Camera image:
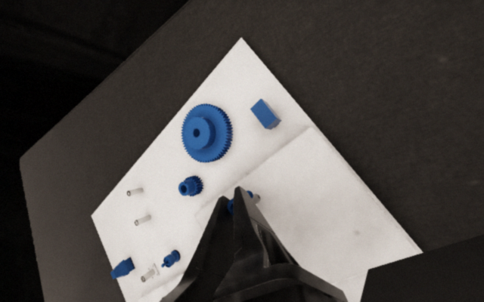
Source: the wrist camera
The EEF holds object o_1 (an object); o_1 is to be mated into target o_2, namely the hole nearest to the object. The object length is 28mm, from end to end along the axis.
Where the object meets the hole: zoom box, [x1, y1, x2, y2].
[210, 160, 310, 260]
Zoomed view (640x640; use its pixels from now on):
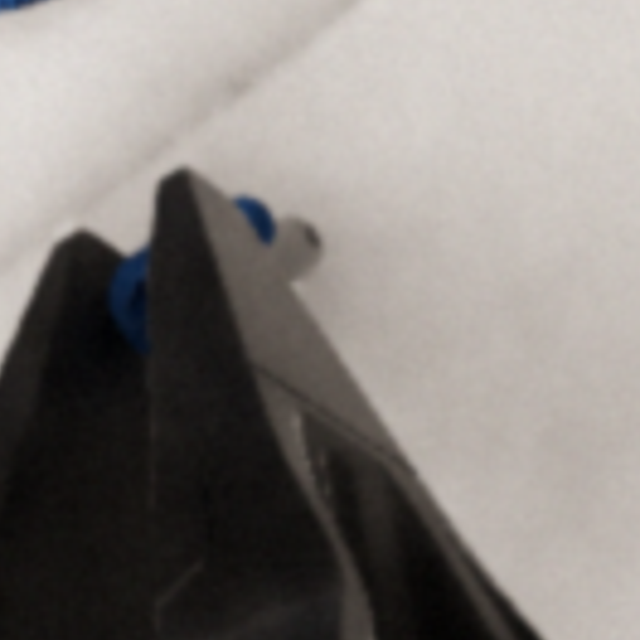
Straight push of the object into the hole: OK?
No. Swing the object's back end 3° left and 3° toward the top of the picture, pivoting on its leading end. Move the object 3 mm right and 6 mm toward the bottom of the picture. Then guide it straight in.
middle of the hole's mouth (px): (292, 247)
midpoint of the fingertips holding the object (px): (147, 225)
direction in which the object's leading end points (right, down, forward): [0.39, -0.10, 0.92]
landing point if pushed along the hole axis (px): (273, 206)
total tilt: 4°
